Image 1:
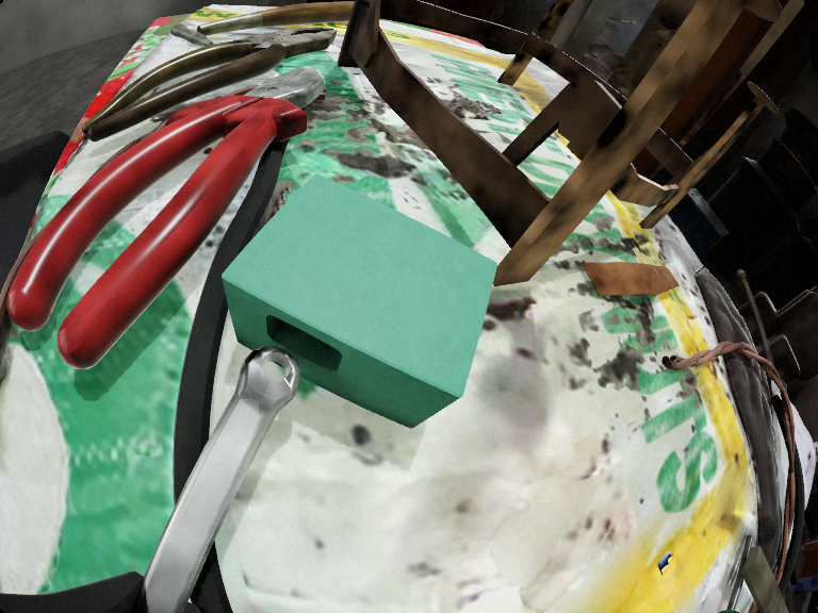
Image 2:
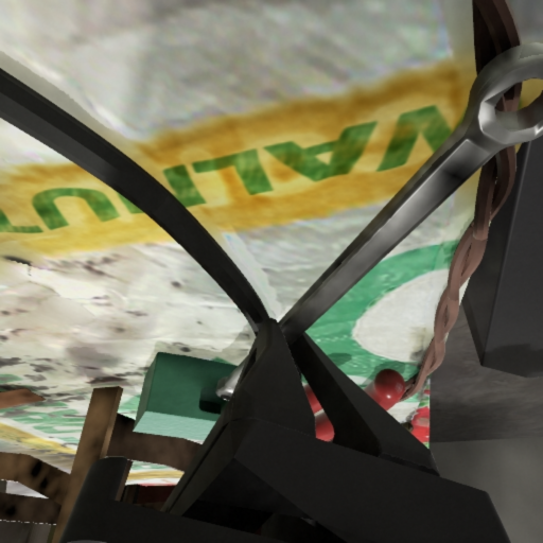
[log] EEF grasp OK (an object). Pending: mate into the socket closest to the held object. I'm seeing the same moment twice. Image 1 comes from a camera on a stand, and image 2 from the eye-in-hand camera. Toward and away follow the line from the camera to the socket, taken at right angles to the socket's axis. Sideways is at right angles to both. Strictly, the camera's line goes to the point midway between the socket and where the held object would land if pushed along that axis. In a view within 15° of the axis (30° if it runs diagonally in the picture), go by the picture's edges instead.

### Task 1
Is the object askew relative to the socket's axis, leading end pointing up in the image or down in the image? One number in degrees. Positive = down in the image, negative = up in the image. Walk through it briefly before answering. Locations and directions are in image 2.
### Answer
Leading end at (225, 393)
50 mm back along its center line: (260, 358)
If it were straight, that would be at (261, 359)
The difference has a component of 1.9 px up in the image
At about 2.08 px/mm, that's 1.9 / 2.08 = 0.9 mm
Its back end leans asin(0.9 / 50) = 1° that way, so its leading end points down in the image
Answer: 1
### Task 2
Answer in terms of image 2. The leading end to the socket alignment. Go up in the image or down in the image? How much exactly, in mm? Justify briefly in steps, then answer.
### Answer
Leading end at (225, 393), socket at (217, 400)
Gap along the axis ≈ 2.6 mm
Pushed straight in, it lands at (223, 394)
Its miss has a component of 6.7 px up in the image
Scale that way ≈ 1.84 px/mm
Offset = 6.7 / 1.84 = 3.6 mm
Answer: 3.6 mm down
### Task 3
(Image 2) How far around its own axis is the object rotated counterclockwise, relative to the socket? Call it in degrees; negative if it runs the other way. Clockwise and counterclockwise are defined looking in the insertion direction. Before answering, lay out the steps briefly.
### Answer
Across its leading end, its midline runs from (218, 390) to (232, 396)
Matched to the socket, that would run from (217, 392) to (232, 394)
So it's rolled about 10° clockwise
Answer: -10
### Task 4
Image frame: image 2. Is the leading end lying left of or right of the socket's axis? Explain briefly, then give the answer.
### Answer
Leading end at (225, 393), socket at (217, 400)
Gap along the axis ≈ 2.6 mm
Pushed straight in, it lands at (223, 394)
Its miss has a component of 6.1 px right
Scale that way ≈ 1.77 px/mm
Offset = 6.1 / 1.77 = 3.4 mm
Answer: right
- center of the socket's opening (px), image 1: (302, 344)
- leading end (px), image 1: (284, 353)
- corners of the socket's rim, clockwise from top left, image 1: (265, 310), (344, 352), (336, 374), (267, 338)
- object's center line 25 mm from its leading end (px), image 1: (232, 445)
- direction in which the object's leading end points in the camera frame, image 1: [0.33, -0.75, 0.57]
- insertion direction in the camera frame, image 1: [0.33, -0.74, 0.59]
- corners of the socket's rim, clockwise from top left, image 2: (201, 385), (235, 391), (233, 416), (198, 411)
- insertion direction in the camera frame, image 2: [-0.41, 0.53, 0.74]
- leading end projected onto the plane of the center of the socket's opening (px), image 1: (289, 344)
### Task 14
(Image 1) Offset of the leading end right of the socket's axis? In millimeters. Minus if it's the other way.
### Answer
-2.6
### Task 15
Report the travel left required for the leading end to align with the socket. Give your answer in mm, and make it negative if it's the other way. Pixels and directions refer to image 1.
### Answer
-2.6
